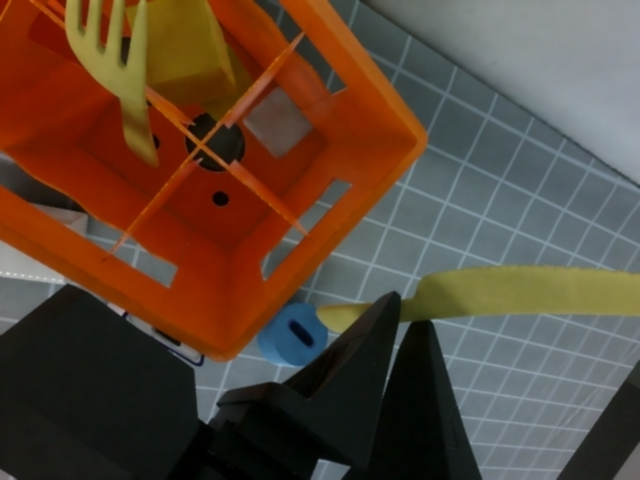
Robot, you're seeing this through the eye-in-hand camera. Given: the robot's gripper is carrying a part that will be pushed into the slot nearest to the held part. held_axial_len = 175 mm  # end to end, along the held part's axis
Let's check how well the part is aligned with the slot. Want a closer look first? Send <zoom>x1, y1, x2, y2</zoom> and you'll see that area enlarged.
<zoom>250, 260, 380, 390</zoom>
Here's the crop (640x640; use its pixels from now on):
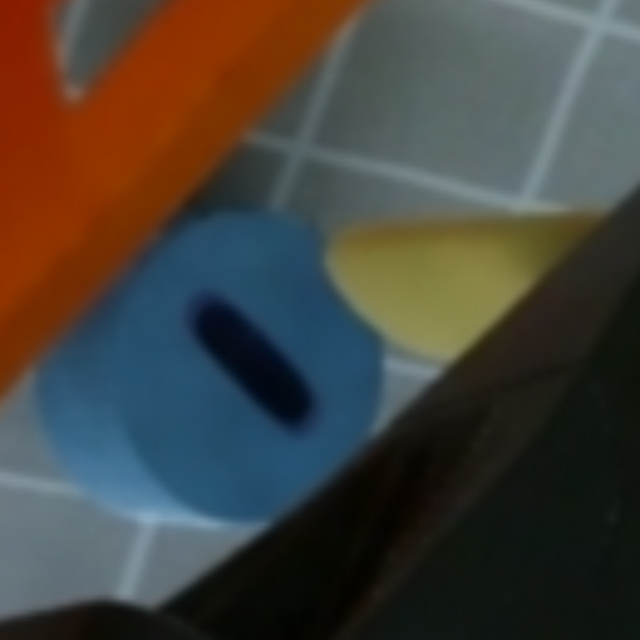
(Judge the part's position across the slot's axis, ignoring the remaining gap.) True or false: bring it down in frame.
True
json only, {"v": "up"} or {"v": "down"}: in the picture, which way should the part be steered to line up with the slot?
{"v": "down"}
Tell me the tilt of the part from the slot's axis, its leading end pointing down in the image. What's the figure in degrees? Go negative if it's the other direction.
-1
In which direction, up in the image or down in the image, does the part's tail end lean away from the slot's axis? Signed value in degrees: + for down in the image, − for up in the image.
1
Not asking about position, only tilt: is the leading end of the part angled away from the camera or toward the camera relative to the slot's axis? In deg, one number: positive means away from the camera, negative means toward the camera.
4
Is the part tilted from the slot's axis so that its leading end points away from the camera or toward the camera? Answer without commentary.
away
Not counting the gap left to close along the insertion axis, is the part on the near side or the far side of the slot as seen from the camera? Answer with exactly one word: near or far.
far
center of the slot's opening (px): (254, 362)
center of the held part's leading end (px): (358, 297)
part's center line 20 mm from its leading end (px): (427, 287)
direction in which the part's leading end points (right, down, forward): [-0.44, 0.28, 0.86]
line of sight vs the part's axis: 27 degrees
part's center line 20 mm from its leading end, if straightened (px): (435, 282)
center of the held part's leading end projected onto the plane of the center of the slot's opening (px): (261, 315)
